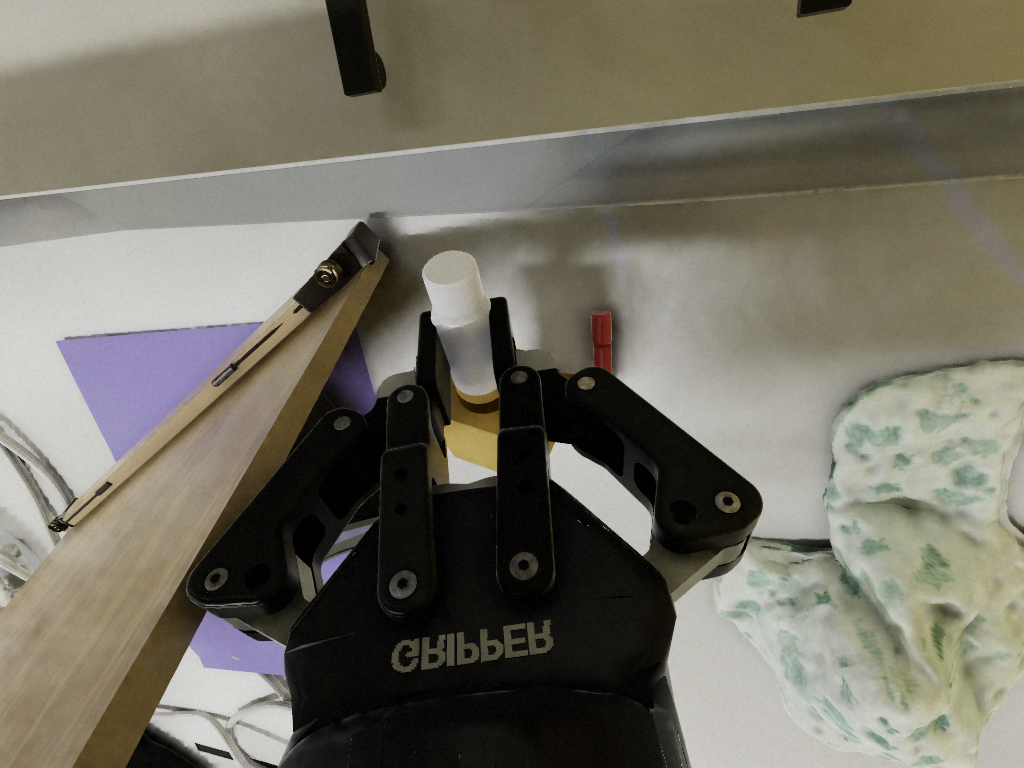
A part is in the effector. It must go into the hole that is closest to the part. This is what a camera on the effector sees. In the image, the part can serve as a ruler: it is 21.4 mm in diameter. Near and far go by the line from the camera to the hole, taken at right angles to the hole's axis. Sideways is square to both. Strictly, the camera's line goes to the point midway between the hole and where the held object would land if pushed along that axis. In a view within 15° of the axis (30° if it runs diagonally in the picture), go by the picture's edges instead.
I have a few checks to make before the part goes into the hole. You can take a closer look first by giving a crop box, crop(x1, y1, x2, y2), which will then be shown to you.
crop(330, 230, 570, 470)
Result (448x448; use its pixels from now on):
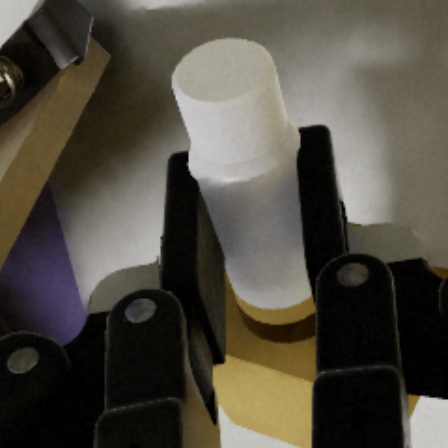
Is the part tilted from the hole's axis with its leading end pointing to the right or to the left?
Left
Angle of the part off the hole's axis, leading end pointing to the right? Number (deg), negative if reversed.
-7
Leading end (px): (284,288)
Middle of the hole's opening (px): (294,290)
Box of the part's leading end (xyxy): [238, 251, 331, 328]
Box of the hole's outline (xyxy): [237, 241, 354, 343]
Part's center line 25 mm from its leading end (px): (263,215)
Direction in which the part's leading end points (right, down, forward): [0.12, 0.58, 0.80]
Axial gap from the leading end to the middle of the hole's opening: 1.7 mm
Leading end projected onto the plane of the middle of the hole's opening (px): (287,292)
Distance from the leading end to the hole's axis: 1.8 mm
